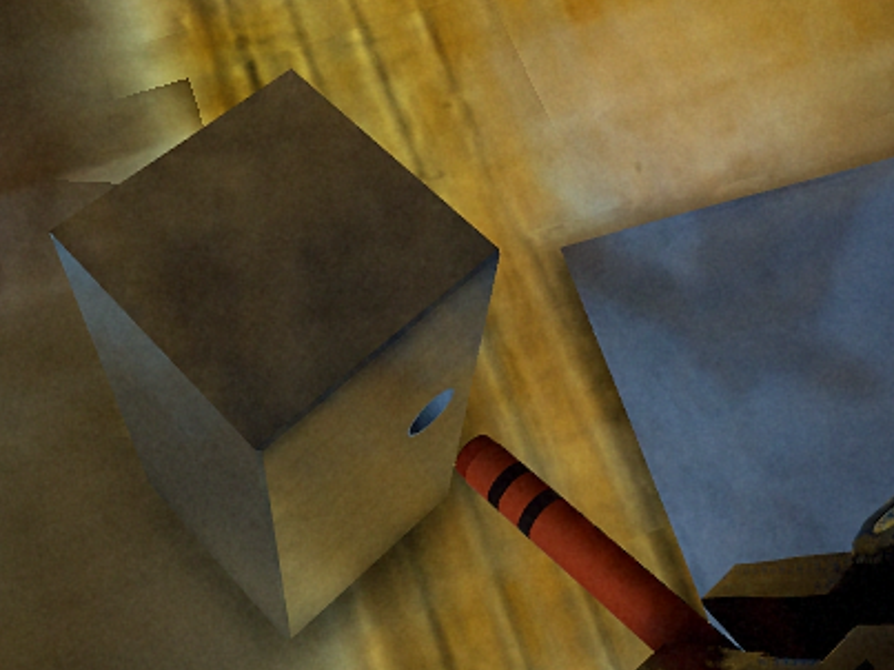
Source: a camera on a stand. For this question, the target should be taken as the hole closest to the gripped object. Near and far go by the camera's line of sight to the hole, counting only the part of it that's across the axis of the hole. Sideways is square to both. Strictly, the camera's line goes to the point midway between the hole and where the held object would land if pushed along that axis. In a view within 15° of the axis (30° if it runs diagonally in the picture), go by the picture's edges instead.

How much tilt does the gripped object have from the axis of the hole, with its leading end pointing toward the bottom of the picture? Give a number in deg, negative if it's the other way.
2
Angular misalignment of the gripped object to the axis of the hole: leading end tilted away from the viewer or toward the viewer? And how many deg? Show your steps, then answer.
If it were straight, the gripped object would be seen about 78° from end-on
It's seen about 64° from end-on
Its tail end leans 78 - 64 = 14° toward the viewer, so its leading end points away from the viewer
=> away, 14 deg
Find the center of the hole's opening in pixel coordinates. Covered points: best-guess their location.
(430, 412)
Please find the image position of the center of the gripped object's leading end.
(471, 452)
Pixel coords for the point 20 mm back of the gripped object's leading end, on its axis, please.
(564, 534)
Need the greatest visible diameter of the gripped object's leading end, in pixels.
48 px
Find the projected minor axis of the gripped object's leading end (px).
21 px
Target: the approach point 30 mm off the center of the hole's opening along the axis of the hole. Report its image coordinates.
(570, 547)
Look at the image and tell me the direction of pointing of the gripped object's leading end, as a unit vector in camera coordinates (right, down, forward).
[-0.64, -0.51, 0.57]
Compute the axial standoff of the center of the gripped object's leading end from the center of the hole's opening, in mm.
9.1 mm
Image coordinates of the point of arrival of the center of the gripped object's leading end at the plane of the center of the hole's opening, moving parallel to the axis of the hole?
(430, 412)
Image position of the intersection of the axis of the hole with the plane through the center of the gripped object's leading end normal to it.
(471, 452)
